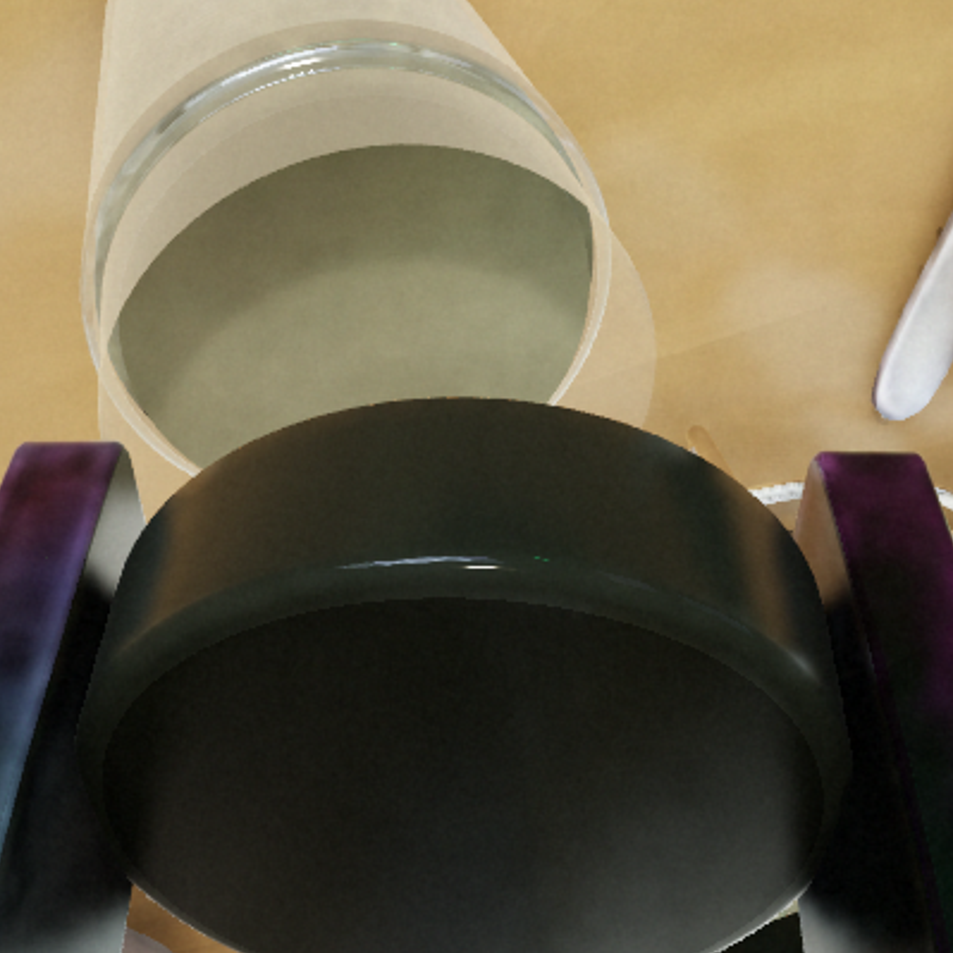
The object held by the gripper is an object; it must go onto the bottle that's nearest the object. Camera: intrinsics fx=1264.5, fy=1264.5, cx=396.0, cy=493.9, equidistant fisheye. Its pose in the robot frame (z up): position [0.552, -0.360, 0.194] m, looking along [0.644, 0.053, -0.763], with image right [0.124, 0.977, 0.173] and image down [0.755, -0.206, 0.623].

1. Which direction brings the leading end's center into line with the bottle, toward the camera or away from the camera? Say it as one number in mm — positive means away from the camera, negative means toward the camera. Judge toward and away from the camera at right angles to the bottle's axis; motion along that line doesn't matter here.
-8.7
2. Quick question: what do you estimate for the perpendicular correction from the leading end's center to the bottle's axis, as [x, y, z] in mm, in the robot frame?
[-8.6, -1.1, 0.0]
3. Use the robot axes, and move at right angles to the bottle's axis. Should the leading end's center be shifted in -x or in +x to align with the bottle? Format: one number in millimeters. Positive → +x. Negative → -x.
-8.6
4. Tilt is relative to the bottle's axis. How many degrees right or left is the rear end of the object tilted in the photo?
14° left.
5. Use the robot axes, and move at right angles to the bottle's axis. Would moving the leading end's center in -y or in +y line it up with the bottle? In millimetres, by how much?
-y, 1.1 mm
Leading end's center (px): [467, 677]
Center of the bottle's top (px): [359, 319]
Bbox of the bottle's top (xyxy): [120, 96, 587, 505]
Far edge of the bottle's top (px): [411, 496]
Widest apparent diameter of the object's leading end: 710 px
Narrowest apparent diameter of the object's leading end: 467 px
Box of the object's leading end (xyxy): [114, 392, 823, 862]
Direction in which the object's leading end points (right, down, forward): [0.07, -0.67, 0.74]
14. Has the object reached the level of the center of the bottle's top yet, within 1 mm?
No
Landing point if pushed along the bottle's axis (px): [387, 406]
